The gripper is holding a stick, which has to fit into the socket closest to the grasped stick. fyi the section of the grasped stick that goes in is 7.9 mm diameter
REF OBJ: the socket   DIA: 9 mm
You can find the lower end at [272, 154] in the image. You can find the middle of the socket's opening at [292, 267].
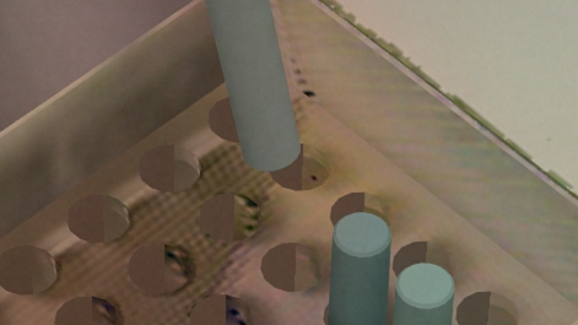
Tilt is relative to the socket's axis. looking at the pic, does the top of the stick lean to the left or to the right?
left
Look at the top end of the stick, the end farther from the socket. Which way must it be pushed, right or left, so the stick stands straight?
Right
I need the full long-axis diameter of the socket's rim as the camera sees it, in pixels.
64 px
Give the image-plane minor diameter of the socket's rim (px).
49 px
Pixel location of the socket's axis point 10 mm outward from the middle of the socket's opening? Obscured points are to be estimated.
[294, 221]
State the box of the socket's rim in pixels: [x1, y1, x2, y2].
[260, 242, 324, 291]
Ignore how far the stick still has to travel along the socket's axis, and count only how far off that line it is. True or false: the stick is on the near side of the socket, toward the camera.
False
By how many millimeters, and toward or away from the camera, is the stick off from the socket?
1.6 mm away from the camera.
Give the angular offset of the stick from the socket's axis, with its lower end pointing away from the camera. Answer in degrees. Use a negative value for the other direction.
-8.2
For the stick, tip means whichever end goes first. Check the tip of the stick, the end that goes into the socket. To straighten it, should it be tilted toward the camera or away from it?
Away from it
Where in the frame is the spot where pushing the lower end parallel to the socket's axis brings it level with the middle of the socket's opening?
[269, 257]
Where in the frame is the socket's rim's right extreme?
[324, 268]
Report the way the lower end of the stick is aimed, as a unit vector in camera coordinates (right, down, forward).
[0.12, 0.73, 0.67]
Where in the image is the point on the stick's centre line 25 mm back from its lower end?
[240, 12]
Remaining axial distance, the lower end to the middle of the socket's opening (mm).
22.1 mm
